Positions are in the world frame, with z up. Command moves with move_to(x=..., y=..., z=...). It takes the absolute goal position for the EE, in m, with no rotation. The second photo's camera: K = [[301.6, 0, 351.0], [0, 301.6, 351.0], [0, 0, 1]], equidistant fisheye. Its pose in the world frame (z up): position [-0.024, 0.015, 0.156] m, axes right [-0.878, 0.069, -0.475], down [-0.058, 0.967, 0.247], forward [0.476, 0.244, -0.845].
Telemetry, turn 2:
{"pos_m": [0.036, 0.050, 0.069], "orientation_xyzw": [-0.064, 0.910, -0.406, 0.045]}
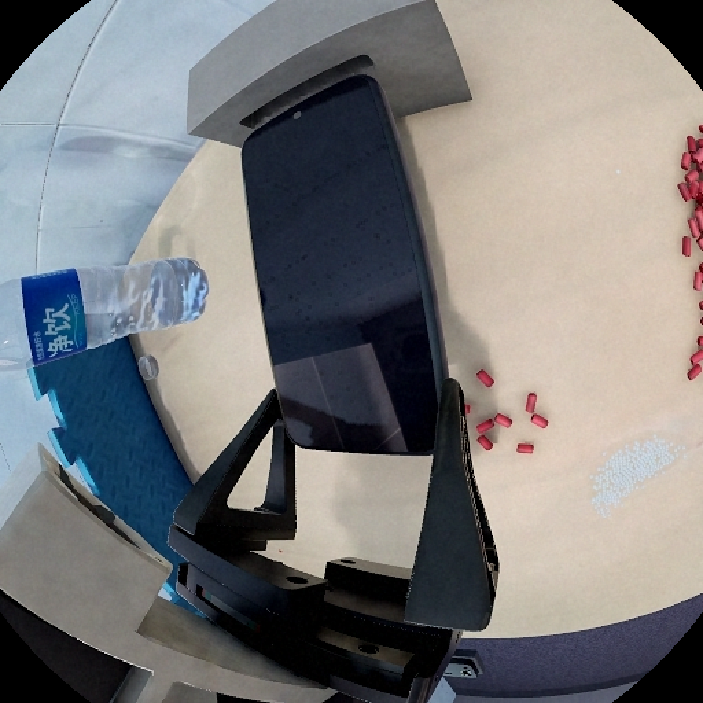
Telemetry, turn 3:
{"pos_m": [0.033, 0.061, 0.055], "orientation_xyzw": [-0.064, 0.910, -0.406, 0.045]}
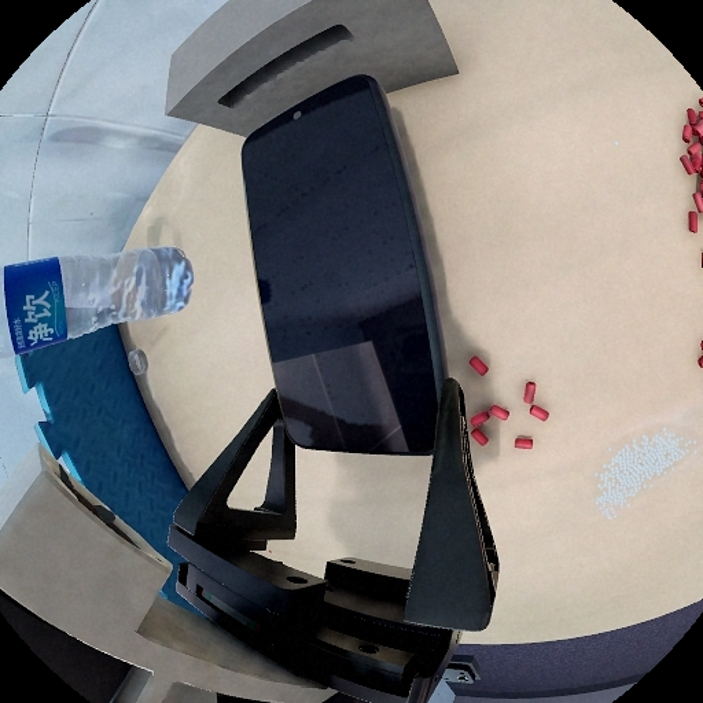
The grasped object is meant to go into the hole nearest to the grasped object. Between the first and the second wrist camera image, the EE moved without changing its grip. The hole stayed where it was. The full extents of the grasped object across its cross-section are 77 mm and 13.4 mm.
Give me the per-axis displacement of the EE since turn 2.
[-0.003, 0.011, -0.014]
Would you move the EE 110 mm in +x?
move_to(x=0.143, y=0.061, z=0.055)
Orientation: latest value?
[-0.064, 0.910, -0.406, 0.045]
